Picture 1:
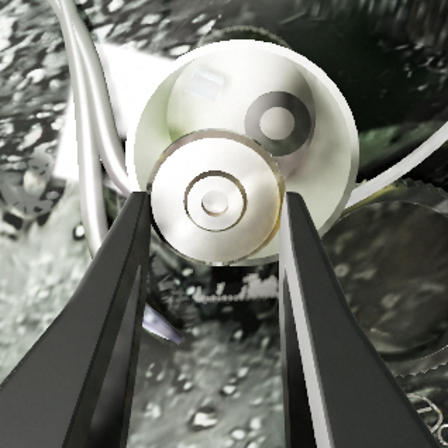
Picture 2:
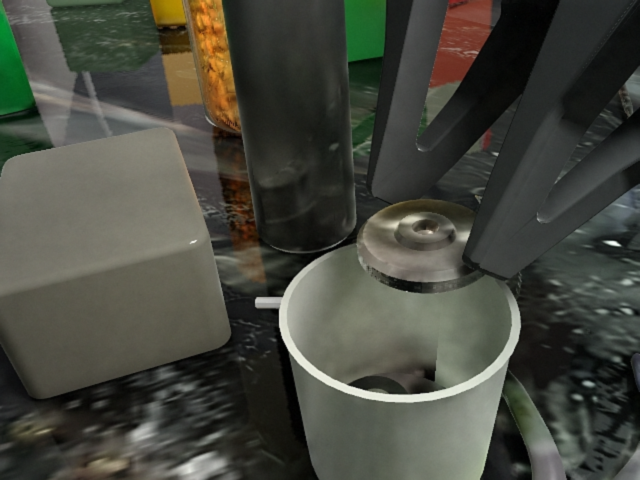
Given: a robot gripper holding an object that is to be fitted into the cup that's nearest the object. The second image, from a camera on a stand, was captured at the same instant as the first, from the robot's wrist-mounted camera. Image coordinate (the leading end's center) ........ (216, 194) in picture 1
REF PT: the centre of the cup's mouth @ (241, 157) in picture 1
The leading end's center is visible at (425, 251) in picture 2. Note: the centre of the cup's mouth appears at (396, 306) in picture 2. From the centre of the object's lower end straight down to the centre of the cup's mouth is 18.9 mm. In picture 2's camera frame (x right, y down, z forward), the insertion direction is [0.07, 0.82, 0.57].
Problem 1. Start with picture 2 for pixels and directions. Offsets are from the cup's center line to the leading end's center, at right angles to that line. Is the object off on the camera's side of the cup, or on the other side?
the camera's side
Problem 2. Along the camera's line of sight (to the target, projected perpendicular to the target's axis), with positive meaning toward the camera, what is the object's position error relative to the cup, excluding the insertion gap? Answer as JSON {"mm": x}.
{"mm": 2.0}
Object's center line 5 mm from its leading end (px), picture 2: (425, 234)
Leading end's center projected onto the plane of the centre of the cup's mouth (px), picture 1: (219, 171)
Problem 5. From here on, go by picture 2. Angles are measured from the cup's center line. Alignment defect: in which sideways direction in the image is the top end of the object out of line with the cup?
Left
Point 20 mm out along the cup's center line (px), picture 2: (396, 242)
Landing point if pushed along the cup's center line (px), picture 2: (422, 312)
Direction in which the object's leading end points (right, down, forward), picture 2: [0.10, 0.81, 0.58]
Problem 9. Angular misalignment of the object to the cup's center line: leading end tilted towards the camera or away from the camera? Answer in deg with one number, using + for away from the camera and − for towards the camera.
1
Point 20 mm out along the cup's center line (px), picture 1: (241, 179)
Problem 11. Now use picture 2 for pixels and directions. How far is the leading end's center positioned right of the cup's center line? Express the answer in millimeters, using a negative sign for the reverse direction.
6.5
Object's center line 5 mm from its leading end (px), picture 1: (215, 200)
